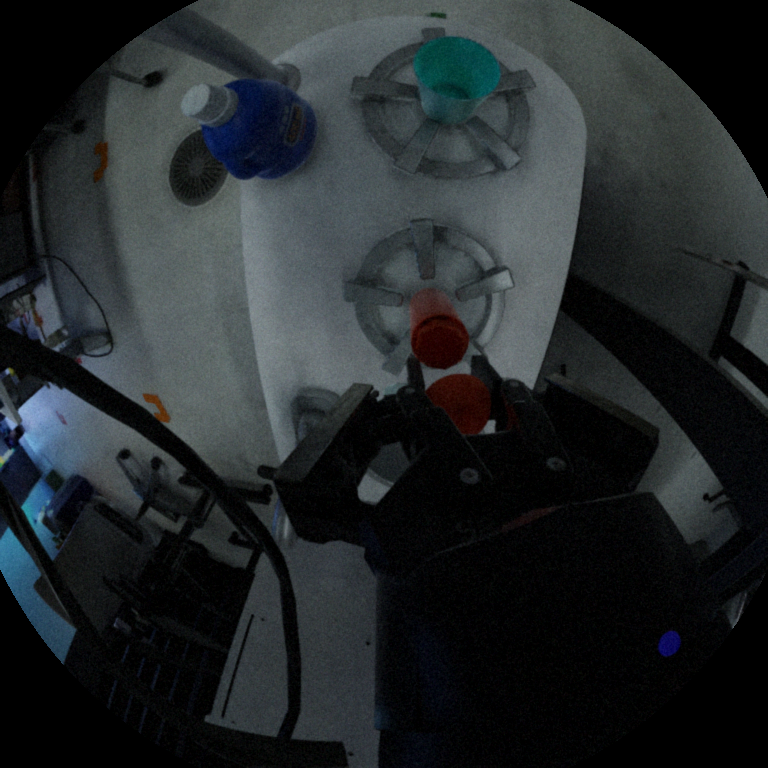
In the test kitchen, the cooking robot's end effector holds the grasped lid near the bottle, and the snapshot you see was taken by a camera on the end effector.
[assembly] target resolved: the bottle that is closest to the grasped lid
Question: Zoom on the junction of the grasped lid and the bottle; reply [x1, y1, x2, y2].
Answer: [350, 300, 540, 490]
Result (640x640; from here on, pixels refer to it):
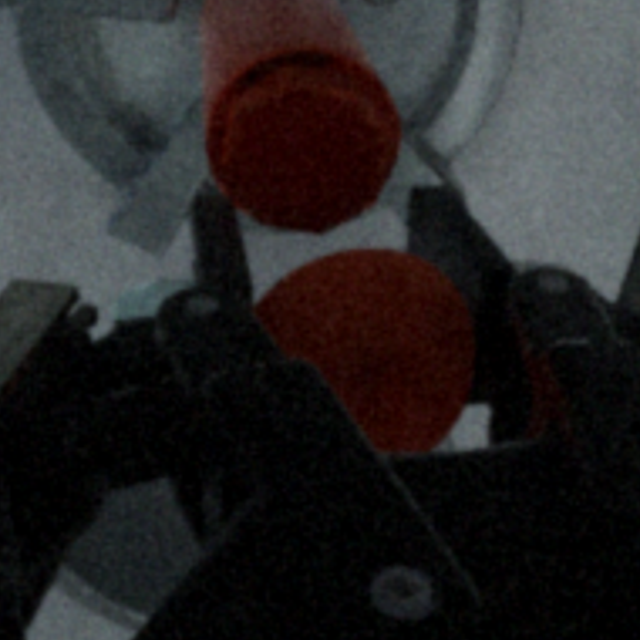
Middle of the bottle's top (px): (307, 160)
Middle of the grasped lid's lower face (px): (354, 349)
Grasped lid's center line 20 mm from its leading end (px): (382, 441)
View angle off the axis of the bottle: 26°
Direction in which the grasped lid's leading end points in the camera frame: [0.00, -0.55, 0.84]
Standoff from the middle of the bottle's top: 33.3 mm
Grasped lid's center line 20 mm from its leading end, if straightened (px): (367, 441)
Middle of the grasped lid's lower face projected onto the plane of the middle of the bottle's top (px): (336, 235)

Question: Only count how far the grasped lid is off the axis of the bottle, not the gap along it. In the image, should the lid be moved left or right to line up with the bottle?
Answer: Left

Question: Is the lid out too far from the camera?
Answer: Yes

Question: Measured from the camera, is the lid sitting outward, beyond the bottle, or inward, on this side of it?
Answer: Outward
